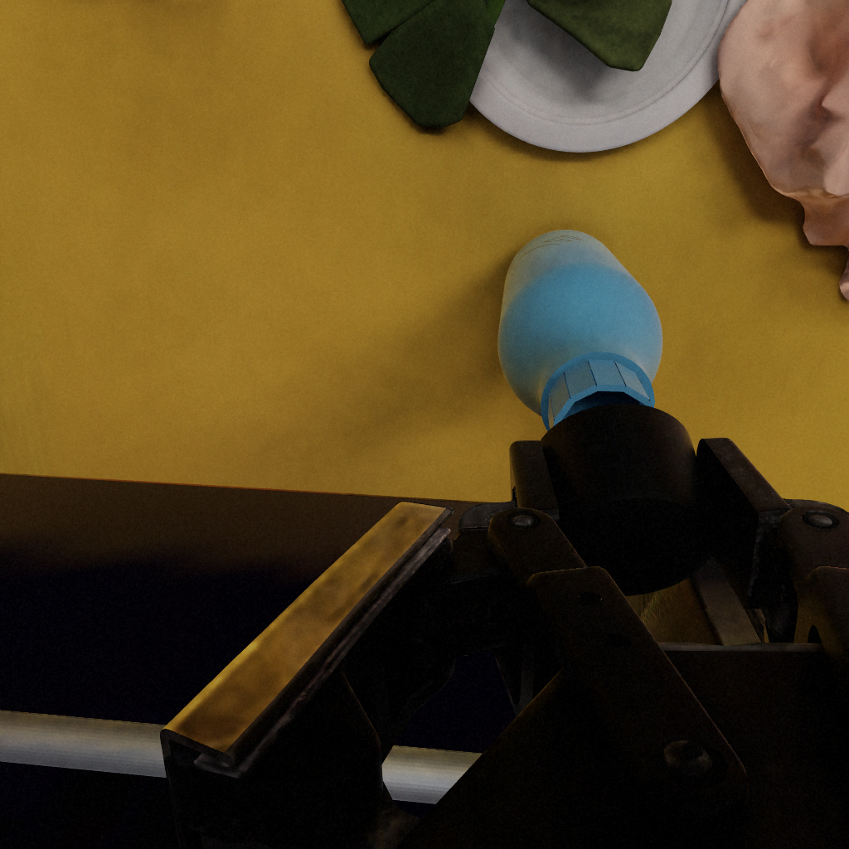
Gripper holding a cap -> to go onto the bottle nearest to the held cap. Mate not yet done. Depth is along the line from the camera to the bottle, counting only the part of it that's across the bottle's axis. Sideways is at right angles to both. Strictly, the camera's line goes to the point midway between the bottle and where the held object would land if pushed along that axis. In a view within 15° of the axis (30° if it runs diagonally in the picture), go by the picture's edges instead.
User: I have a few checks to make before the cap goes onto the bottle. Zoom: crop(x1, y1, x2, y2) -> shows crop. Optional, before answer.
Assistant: crop(470, 240, 830, 600)
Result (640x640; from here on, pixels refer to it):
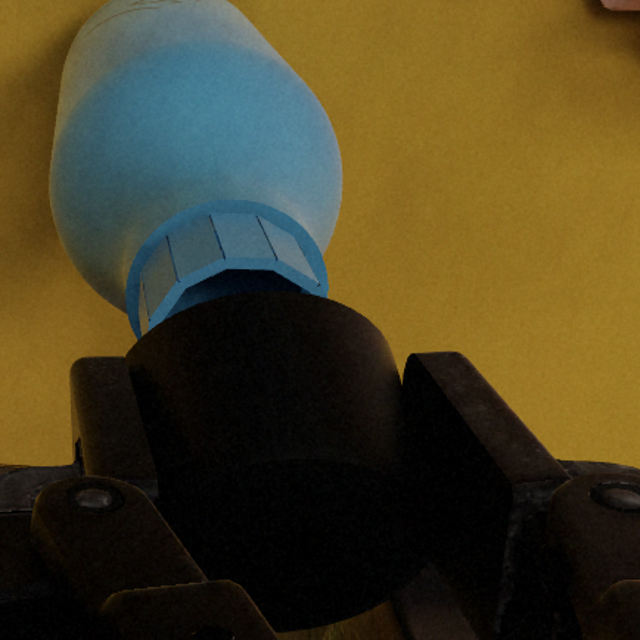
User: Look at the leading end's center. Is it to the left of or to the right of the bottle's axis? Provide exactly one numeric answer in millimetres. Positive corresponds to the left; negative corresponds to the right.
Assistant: 0.8
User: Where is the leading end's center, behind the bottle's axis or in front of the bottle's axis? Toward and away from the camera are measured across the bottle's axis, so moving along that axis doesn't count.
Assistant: in front
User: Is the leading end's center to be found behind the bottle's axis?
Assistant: no
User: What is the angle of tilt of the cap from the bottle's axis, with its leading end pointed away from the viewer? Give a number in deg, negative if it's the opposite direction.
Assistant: -23
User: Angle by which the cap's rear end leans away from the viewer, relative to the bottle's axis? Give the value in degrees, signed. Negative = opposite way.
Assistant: 23
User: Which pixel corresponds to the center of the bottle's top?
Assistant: (242, 347)
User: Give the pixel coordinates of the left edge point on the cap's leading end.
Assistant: (116, 420)
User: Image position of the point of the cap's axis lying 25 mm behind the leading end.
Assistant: (280, 541)
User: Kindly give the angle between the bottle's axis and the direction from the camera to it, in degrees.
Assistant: 24 deg
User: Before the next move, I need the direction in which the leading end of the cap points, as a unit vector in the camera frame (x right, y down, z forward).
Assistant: [0.04, -0.70, 0.71]
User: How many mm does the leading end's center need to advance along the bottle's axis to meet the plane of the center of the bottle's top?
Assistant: 38.3 mm
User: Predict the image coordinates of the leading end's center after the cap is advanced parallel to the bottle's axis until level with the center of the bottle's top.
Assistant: (219, 293)
